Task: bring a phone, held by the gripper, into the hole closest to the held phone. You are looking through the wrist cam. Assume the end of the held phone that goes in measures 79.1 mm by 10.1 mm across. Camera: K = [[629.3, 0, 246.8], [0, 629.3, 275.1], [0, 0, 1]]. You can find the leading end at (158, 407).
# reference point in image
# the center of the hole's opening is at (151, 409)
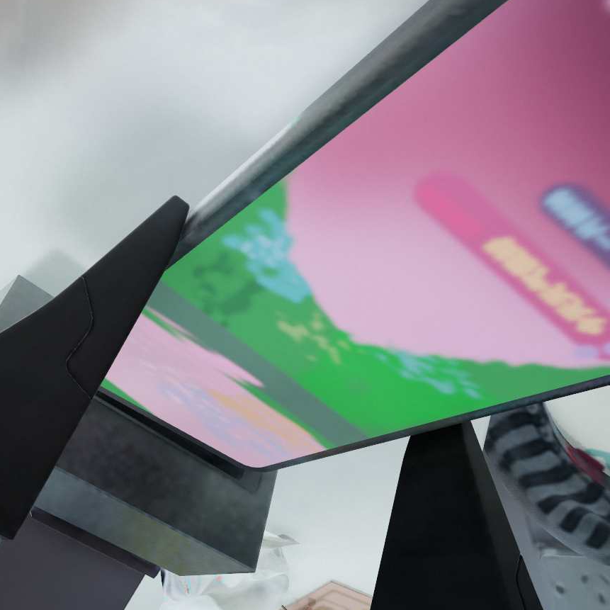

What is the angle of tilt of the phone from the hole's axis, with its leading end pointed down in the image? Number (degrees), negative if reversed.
2.6
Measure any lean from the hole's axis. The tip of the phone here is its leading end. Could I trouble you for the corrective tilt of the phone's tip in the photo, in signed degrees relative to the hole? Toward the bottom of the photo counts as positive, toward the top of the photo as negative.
-2.6°
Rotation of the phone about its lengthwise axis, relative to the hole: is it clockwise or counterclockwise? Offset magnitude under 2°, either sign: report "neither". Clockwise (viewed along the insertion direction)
neither
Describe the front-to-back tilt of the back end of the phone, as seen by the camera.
Leaning toward the camera
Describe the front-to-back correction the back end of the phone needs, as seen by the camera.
Leaning away from the camera
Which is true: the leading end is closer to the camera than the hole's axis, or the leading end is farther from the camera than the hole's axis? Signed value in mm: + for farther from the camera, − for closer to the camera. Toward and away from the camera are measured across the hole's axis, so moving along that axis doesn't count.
-0.4
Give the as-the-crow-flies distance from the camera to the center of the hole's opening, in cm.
20.2 cm
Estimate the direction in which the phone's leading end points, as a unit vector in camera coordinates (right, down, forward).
[-0.58, 0.38, 0.72]
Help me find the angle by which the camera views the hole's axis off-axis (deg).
34.8°
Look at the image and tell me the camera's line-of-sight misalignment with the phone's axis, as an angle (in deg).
31.2°
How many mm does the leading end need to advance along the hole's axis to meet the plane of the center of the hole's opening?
4.0 mm
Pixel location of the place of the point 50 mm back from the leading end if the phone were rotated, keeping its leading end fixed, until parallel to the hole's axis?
(268, 366)
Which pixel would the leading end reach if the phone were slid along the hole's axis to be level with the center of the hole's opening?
(151, 410)
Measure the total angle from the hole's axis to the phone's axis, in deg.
5.1°
